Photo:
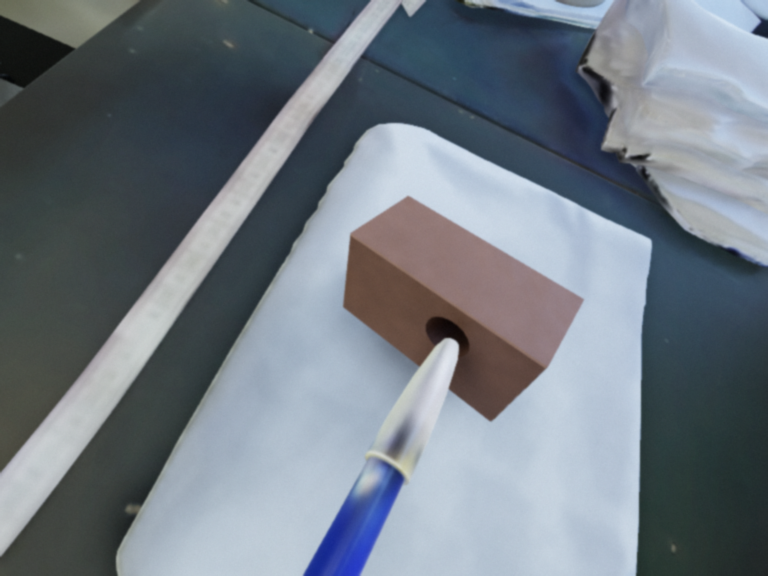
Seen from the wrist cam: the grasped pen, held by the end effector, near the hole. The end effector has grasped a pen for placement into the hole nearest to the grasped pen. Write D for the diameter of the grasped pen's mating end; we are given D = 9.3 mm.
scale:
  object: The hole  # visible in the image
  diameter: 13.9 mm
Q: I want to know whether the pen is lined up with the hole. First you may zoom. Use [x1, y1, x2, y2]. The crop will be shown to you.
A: [350, 270, 550, 470]
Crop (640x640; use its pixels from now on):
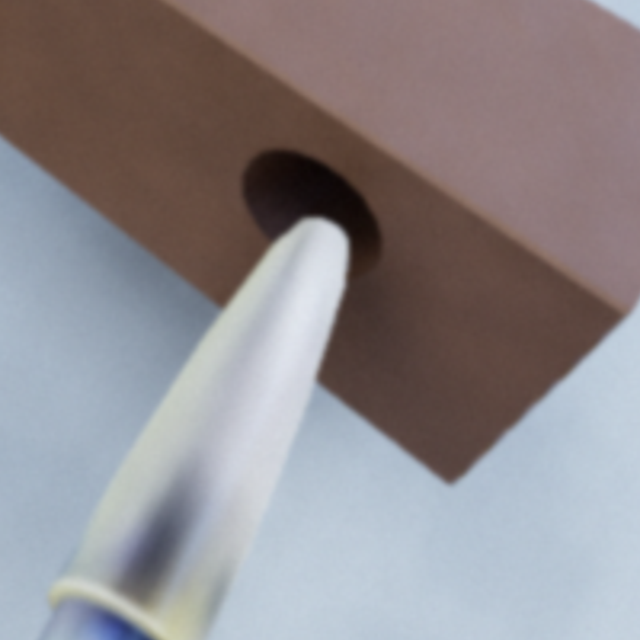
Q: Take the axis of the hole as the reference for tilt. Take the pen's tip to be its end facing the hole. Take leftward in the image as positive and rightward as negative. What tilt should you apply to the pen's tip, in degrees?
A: -9°
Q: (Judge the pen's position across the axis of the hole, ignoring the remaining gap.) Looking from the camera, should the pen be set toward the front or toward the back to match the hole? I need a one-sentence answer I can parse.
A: It should be set toward the back.
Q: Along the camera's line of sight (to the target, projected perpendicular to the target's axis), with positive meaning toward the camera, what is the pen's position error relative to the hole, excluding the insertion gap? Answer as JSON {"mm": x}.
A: {"mm": 4.1}
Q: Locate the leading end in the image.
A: (324, 232)
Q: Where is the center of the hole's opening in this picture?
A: (309, 215)
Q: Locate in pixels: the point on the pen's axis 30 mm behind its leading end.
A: (160, 552)
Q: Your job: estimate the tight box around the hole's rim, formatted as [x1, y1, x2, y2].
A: [241, 150, 382, 278]
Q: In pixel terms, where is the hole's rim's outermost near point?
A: (341, 175)
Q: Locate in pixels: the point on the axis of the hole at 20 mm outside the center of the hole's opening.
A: (174, 373)
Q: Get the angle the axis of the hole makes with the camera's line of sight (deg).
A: 53°
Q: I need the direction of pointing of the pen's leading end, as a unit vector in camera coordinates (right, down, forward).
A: [0.48, -0.59, 0.65]
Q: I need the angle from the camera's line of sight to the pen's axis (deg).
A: 51°
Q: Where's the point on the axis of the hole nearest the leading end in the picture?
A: (288, 239)
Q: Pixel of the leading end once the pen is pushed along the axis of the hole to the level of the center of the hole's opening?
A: (345, 207)
